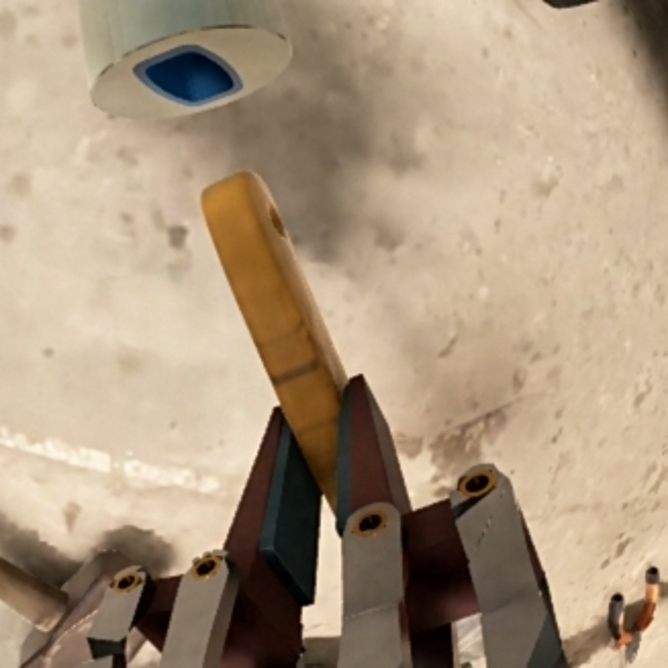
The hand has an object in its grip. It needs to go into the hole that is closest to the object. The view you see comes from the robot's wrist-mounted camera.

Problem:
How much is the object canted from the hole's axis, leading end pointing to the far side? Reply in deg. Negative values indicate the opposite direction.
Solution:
8

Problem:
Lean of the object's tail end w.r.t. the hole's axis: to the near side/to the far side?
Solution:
near side

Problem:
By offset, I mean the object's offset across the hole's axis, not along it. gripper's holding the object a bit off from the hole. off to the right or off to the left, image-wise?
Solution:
to the right

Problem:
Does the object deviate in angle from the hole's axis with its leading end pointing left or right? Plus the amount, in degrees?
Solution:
6 degrees left

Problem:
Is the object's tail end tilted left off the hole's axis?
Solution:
no

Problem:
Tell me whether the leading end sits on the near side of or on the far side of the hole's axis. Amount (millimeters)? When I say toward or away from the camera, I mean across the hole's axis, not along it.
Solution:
1 mm to the far side

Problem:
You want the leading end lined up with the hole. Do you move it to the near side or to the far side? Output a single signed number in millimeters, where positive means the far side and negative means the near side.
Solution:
-1
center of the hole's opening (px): x=192, y=79
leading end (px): x=230, y=181
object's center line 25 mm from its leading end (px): x=261, y=259
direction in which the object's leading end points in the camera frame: [-0.38, -0.89, 0.25]
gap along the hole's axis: 34 mm
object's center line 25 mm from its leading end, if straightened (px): x=252, y=263
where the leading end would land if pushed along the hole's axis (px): x=204, y=78
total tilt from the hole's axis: 10 degrees
